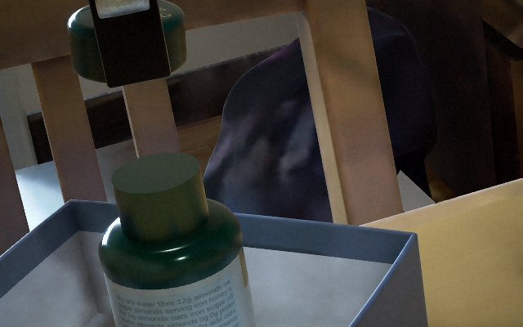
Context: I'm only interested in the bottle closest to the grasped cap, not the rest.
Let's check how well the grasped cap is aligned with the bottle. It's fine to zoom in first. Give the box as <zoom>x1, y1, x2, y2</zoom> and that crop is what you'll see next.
<zoom>0, 0, 260, 260</zoom>
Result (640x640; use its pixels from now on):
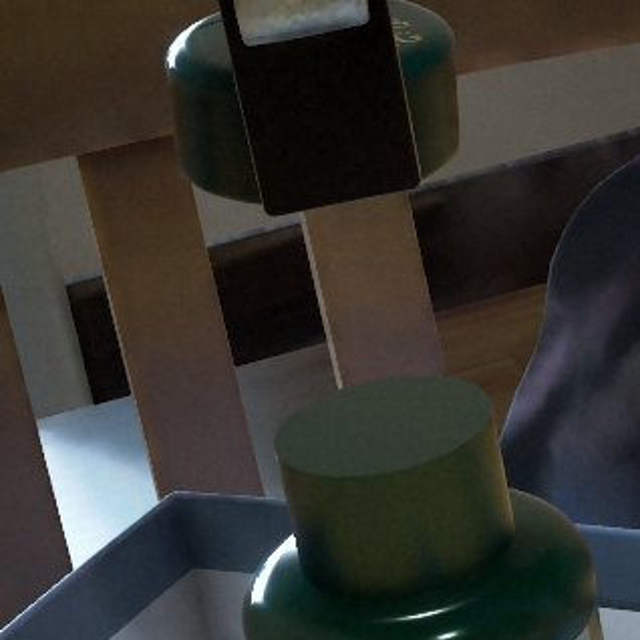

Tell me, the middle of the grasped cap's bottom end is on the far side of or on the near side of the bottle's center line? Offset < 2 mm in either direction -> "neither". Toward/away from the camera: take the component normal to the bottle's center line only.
Far side

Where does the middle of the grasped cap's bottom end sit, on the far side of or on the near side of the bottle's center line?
Far side

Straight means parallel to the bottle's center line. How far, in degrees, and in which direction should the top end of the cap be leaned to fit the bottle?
6° to the left

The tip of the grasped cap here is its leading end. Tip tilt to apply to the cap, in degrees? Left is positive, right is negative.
-6°
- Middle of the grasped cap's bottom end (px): [319, 155]
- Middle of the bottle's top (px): [382, 424]
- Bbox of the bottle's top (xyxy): [273, 374, 491, 476]
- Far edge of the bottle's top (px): [373, 379]
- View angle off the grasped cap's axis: 69 degrees
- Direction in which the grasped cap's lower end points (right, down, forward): [0.05, 0.91, 0.42]
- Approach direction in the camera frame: [0.15, 0.89, 0.43]
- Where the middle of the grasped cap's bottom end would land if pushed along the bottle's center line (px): [365, 376]
